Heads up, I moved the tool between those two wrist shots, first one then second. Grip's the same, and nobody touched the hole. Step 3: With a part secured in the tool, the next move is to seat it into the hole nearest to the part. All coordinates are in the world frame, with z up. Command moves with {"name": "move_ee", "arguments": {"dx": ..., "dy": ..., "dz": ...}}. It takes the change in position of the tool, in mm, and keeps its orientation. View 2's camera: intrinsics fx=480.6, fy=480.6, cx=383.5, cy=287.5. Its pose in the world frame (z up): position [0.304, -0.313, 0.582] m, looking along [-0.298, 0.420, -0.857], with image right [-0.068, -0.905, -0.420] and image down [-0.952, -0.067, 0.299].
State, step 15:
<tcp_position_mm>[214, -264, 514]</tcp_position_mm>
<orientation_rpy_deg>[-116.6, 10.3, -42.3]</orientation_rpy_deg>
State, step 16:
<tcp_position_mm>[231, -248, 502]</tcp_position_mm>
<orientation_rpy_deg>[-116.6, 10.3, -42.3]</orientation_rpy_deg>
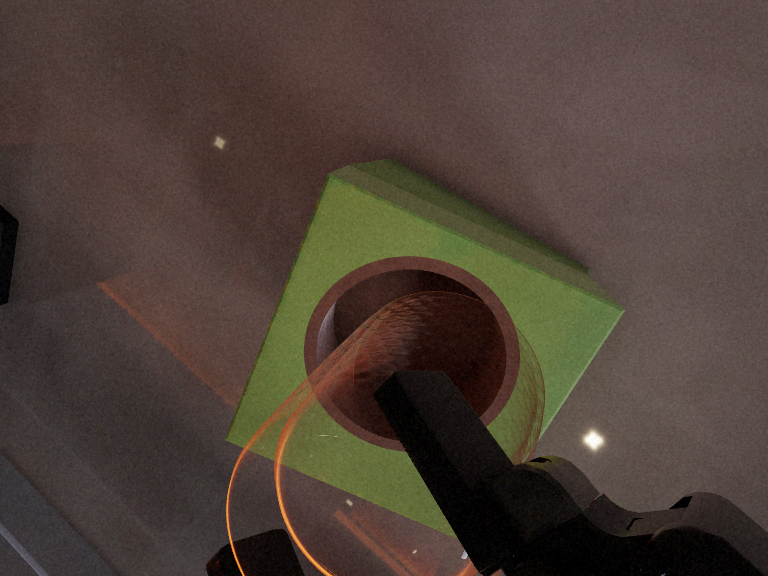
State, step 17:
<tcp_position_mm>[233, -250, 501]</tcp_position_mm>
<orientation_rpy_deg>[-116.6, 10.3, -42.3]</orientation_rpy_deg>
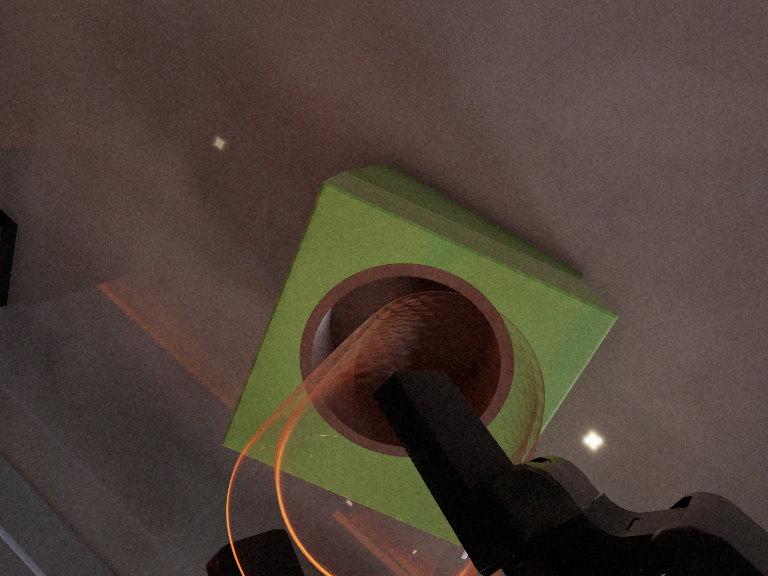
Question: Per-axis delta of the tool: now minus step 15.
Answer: [19, 14, -13]
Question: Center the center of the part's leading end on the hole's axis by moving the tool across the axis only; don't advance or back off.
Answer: {"name": "move_ee", "arguments": {"dx": 4, "dy": 13, "dz": 5}}
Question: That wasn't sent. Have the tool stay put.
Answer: {"name": "move_ee", "arguments": {"dx": 0, "dy": 0, "dz": 0}}
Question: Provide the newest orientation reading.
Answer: [-116.6, 10.3, -42.3]
